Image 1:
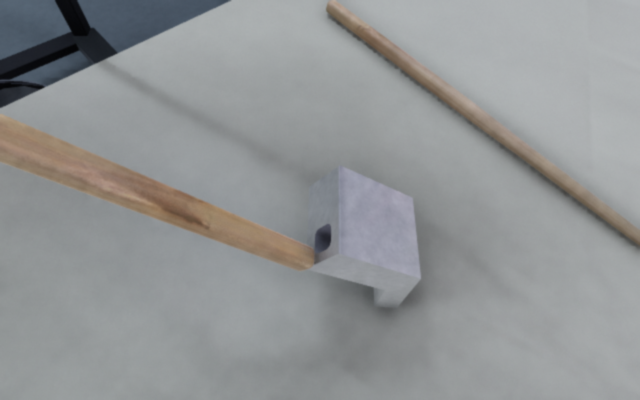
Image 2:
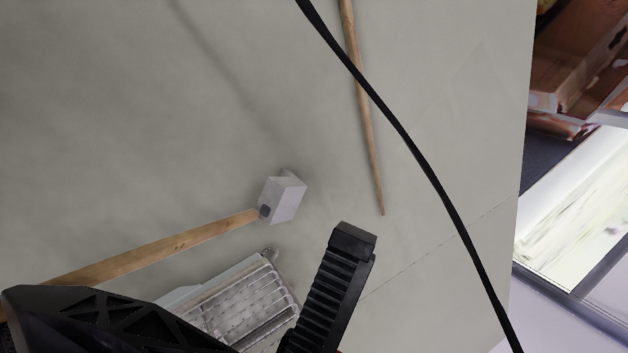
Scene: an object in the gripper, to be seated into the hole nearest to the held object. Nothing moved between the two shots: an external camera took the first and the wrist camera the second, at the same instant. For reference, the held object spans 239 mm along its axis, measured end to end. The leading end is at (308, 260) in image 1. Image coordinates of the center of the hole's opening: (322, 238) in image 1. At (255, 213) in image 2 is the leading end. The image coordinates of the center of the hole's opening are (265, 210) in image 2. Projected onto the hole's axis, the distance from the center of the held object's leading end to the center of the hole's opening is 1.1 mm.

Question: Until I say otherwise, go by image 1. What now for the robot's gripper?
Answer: Tilt the object's rear end 5° down in the image and 8° farther from the camera, pivoting on its leading end. Shift the object 7.8 mm up in the image and 2.8 mm closer to the camera. Then slide it straight in.

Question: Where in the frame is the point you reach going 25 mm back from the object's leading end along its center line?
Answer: (244, 235)

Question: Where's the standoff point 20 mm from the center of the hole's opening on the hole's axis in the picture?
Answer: (267, 220)

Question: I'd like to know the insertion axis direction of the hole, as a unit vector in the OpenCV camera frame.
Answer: [0.80, 0.31, 0.51]

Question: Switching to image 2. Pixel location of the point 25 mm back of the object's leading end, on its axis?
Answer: (238, 219)

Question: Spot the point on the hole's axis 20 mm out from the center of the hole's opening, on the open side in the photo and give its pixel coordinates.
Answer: (248, 213)

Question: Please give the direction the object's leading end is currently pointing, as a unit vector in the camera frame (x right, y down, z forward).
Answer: [0.27, -0.06, 0.96]

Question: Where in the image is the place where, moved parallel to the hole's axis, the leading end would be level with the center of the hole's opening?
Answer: (256, 213)

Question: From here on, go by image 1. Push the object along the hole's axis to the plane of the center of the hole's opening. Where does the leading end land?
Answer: (311, 261)

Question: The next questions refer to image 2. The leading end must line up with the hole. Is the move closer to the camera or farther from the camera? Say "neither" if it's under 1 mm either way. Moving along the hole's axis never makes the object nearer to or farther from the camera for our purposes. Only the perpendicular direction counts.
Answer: Closer

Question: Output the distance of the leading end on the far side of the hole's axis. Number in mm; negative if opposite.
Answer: 8.3
